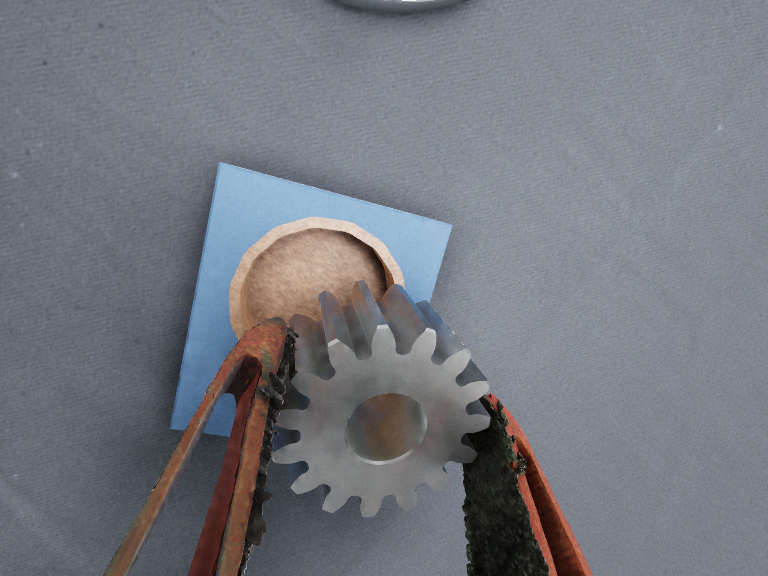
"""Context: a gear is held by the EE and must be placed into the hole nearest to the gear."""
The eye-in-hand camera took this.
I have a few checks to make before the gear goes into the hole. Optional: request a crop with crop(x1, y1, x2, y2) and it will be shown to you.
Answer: crop(110, 110, 500, 500)
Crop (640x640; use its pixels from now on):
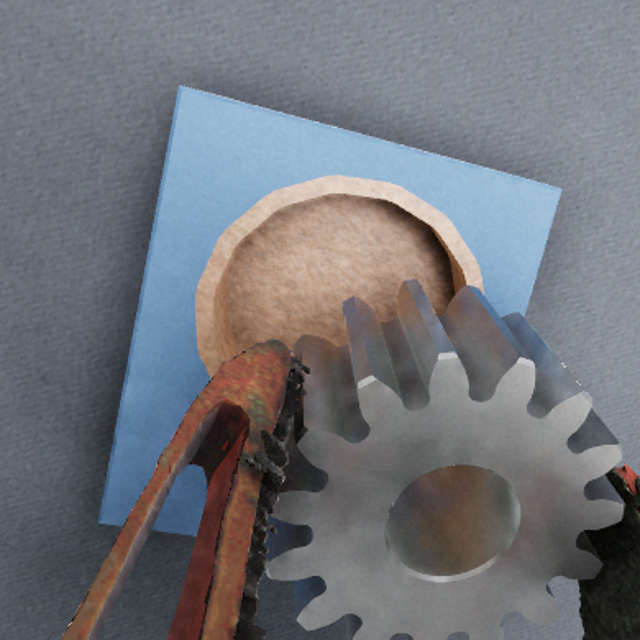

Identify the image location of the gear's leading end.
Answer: (417, 415)

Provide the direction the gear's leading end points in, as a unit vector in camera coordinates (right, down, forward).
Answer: [-0.20, -0.33, 0.92]

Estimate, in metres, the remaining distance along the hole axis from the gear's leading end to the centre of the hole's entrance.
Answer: 0.0200 m

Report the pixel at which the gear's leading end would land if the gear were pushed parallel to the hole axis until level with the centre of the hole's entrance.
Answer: (402, 369)

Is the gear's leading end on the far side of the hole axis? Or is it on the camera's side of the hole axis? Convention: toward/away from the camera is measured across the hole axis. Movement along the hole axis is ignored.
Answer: far side

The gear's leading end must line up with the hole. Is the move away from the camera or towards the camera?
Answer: towards

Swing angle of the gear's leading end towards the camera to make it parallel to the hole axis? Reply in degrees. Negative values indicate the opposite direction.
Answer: -6

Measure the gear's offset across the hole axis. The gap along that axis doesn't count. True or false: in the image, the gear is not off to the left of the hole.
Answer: True

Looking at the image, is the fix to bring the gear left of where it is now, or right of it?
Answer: The fix is to bring it left.

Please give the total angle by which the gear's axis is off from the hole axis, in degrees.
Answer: 6

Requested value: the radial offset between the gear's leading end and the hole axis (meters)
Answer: 0.0131
